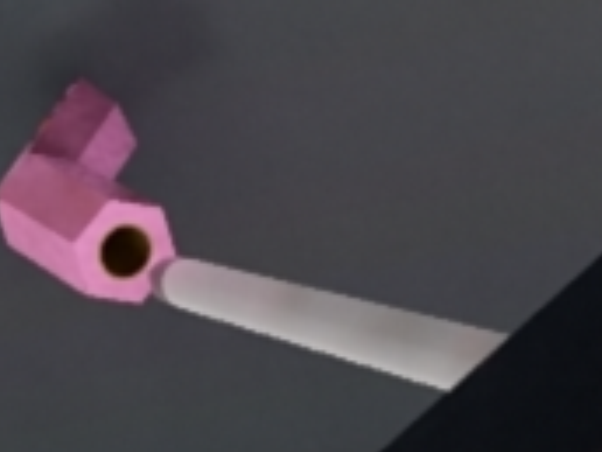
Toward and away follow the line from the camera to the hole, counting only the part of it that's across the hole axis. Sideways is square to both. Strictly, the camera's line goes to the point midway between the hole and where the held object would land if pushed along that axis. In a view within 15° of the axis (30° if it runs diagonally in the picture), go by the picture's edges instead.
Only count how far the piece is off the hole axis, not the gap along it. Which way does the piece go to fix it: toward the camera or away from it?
Away from the camera, 1.7 mm.
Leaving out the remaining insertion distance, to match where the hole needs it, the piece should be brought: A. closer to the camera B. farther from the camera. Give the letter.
B
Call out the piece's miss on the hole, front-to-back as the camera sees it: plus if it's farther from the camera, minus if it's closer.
-1.7 mm
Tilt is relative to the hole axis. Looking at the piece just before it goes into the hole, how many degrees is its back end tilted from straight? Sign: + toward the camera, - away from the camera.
+14.4°
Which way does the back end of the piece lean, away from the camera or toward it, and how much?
Toward the camera, 14.4 degrees.
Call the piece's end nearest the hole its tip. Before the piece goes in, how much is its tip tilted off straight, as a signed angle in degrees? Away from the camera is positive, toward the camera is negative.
+14.4°
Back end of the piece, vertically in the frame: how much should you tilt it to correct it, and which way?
3.5°, down
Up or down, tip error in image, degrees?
Down 3.5°
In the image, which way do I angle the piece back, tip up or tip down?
Tip up
